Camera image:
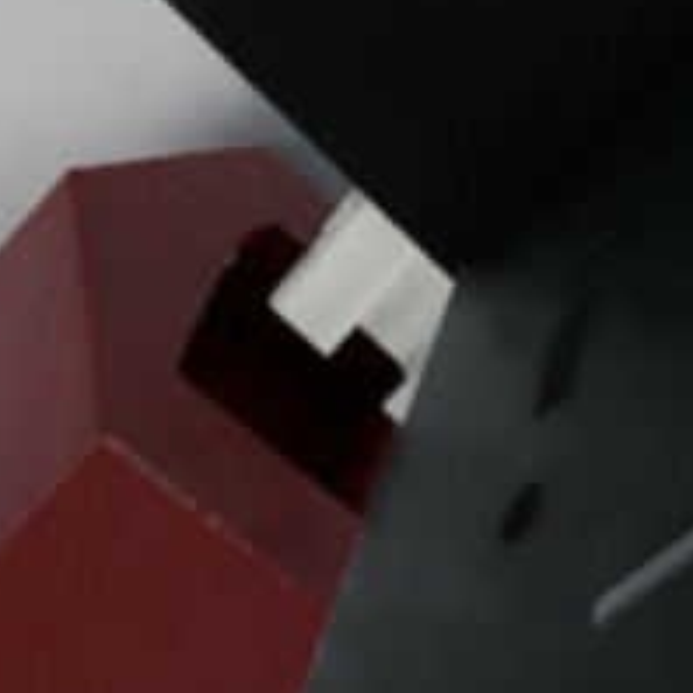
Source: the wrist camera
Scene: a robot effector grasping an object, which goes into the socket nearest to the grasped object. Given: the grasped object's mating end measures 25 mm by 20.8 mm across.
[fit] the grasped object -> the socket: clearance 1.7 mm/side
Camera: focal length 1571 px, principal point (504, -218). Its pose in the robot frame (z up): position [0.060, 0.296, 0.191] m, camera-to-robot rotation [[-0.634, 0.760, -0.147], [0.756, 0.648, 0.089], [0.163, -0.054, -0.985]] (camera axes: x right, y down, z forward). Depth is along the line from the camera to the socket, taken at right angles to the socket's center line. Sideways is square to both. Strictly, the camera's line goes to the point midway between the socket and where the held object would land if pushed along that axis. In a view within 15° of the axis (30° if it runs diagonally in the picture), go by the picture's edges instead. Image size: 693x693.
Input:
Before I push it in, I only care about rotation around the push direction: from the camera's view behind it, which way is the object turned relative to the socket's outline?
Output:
Clockwise

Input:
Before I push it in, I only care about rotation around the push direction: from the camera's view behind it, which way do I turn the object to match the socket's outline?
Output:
Counterclockwise

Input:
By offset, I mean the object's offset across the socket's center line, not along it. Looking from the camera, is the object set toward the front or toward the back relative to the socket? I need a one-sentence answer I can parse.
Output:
It is set toward the front.

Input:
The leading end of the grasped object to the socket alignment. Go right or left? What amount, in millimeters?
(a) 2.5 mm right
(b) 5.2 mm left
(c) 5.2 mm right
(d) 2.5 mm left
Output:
d

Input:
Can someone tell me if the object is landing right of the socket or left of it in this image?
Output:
It's landing right of it.

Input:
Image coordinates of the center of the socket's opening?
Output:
(317, 359)

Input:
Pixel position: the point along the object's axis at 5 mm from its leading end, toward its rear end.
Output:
(432, 280)

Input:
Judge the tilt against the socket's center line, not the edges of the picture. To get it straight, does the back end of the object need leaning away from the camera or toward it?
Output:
Away from the camera

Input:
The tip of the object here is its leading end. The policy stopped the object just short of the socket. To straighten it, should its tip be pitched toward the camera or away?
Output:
Its tip should be pitched toward the camera.

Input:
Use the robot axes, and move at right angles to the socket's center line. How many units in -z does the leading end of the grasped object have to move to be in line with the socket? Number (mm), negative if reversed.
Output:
2.6

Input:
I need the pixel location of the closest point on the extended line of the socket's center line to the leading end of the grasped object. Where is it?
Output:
(389, 285)

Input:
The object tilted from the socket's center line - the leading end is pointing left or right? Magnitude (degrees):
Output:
Right, 1°

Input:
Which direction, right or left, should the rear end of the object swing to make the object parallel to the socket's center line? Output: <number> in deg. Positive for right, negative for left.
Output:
1

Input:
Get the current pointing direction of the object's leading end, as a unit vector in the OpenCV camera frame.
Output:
[-0.61, 0.73, 0.31]

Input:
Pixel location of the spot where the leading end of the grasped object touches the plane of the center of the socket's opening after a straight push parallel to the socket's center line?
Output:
(326, 389)

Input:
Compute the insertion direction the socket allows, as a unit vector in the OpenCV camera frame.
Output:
[-0.65, 0.73, 0.23]

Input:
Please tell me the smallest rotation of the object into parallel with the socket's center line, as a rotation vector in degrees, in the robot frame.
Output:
[-1, -5, -2]

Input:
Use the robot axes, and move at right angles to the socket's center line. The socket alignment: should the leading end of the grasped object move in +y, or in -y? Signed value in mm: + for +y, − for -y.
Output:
-1.8

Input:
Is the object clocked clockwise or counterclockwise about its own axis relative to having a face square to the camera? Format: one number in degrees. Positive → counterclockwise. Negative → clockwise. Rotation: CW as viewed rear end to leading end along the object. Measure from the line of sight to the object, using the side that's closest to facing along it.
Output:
7

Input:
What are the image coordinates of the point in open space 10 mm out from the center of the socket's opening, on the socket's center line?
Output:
(384, 290)

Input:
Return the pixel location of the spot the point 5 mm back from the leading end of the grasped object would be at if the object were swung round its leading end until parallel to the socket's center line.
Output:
(434, 279)

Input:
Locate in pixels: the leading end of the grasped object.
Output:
(399, 315)

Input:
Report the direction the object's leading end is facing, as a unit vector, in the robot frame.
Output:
[0.89, 0.04, -0.45]
